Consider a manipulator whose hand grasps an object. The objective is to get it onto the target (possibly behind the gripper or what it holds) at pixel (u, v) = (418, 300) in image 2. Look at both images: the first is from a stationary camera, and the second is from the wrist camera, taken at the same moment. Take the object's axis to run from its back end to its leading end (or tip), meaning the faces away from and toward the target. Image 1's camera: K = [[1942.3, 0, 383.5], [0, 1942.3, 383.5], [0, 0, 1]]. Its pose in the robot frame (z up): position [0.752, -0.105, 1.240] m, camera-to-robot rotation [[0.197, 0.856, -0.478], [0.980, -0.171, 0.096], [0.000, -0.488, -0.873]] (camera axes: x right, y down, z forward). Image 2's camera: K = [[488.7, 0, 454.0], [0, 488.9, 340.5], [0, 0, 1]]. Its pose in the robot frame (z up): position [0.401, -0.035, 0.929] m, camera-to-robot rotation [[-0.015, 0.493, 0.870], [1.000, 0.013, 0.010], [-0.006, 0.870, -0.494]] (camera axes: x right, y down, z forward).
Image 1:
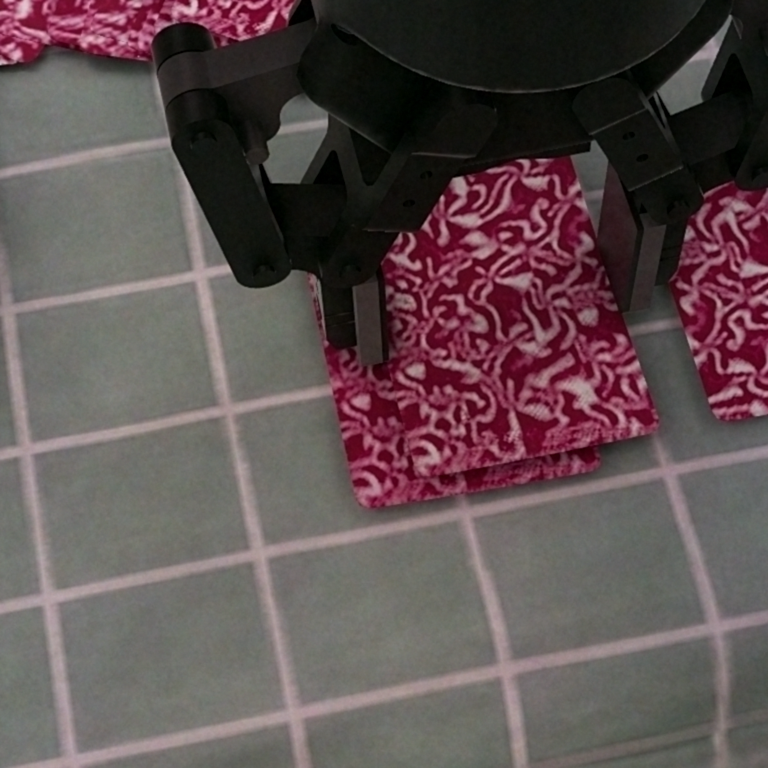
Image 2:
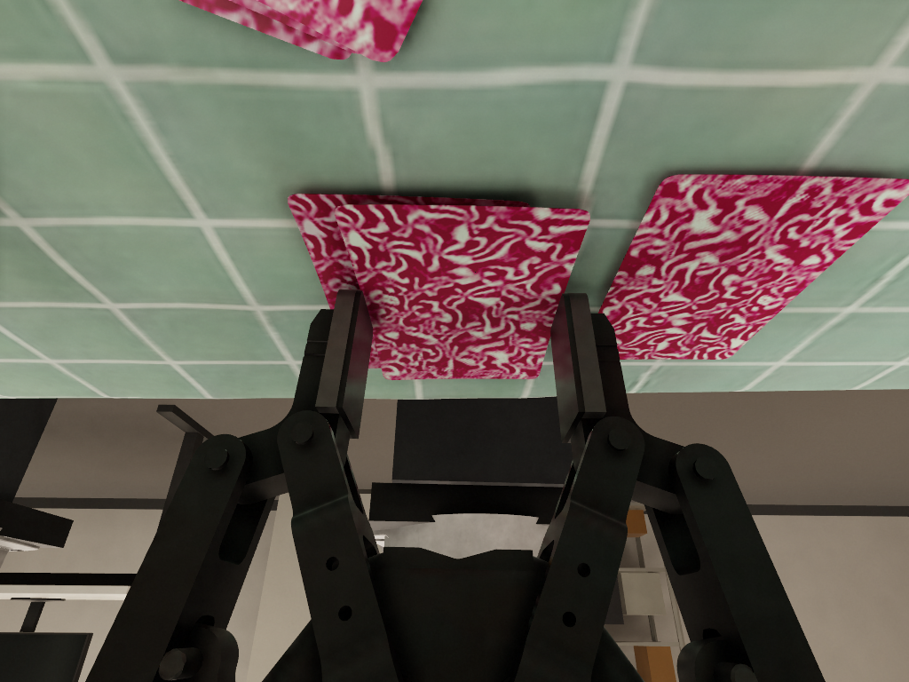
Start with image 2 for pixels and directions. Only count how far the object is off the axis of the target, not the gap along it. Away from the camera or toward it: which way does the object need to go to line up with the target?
away
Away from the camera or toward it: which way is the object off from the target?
toward
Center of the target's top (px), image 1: (441, 331)
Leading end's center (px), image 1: (493, 301)
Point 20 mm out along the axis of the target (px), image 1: (444, 286)
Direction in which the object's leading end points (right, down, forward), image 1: [0.01, 0.49, 0.87]
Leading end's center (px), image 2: (462, 307)
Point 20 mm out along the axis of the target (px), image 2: (415, 358)
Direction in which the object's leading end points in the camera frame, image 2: [0.02, -0.87, 0.50]
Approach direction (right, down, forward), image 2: [0.01, -0.87, 0.49]
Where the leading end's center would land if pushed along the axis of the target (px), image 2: (461, 295)
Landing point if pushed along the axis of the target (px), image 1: (492, 311)
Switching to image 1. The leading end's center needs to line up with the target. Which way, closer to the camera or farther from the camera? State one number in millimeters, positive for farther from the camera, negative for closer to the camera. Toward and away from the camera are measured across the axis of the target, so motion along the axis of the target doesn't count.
-6
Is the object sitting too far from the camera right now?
Yes
